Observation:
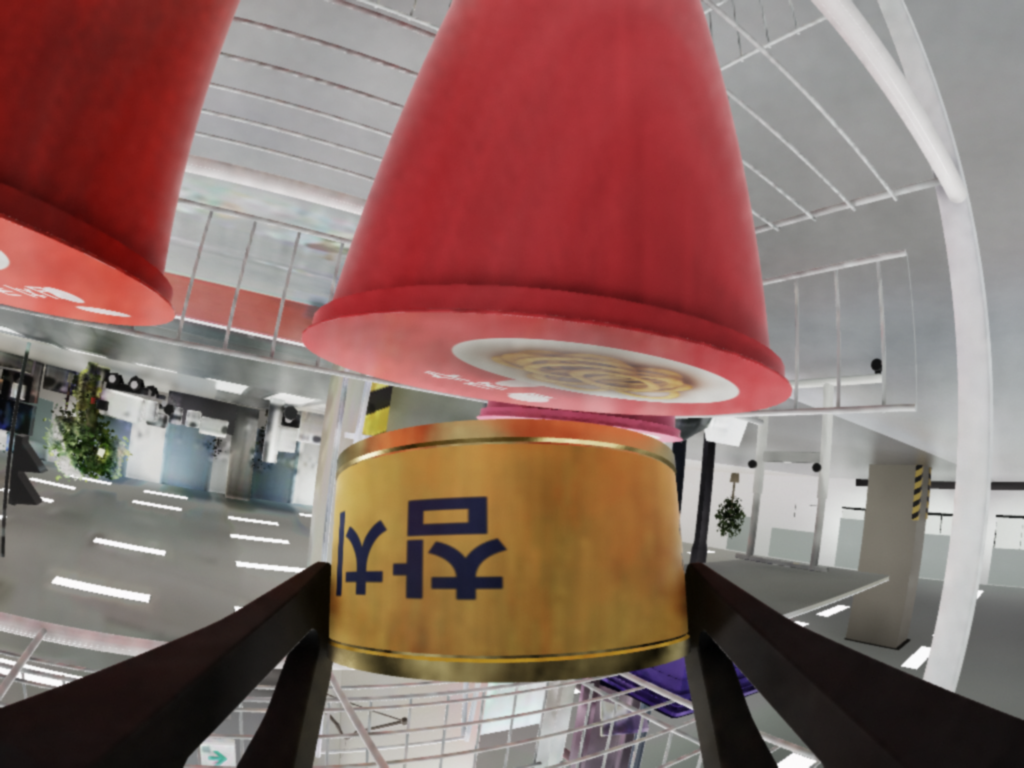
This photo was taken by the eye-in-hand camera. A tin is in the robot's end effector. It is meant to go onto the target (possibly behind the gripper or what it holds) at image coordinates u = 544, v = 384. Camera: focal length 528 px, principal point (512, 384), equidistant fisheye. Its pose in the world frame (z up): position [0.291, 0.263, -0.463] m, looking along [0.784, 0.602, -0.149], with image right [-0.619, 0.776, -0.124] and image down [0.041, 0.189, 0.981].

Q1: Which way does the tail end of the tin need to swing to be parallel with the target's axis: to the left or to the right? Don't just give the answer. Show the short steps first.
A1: Leading end at (506, 476)
30 mm back along its center line: (508, 612)
If it were straight, that would be at (489, 606)
The difference has a component of 19.5 px to the right
At about 4.59 px/mm, that's 19.5 / 4.59 = 4.2 mm
Its tail end leans asin(4.2 / 30) = 8° that way, so its leading end points to the left
Answer: Left
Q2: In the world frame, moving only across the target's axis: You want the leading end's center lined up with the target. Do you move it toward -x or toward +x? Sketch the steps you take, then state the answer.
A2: Move to the right ≈ 6.1 mm, along [-0.64, 0.77, 0.00]
Move away from the viewer ≈ 2.0 mm, along [0.77, 0.64, 0.00]
x: 6.1 × -0.64 + 2.0 × 0.77 = -2.4 mm
Answer: -x
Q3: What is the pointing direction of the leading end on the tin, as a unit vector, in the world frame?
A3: [0.30, 0.06, -0.95]
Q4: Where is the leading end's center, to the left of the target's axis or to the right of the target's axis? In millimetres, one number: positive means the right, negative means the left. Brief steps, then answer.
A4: Leading end at (506, 476), target at (544, 384)
Gap along the axis ≈ 22.0 mm
Pushed straight on, it lands at (518, 380)
Its miss has a component of 26.8 px to the left
Scale that way ≈ 4.38 px/mm
Offset = 26.8 / 4.38 = 6.1 mm
Answer: -6.1
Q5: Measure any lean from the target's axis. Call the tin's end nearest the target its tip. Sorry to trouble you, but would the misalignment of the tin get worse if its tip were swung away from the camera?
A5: Yes
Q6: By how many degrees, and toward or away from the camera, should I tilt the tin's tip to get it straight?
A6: 16 degrees, toward the camera.
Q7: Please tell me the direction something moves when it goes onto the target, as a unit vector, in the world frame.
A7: [0.00, 0.00, -1.00]
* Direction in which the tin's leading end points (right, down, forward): [-0.02, -0.91, 0.41]
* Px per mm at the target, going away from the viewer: 0.7
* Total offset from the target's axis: 6.4 mm
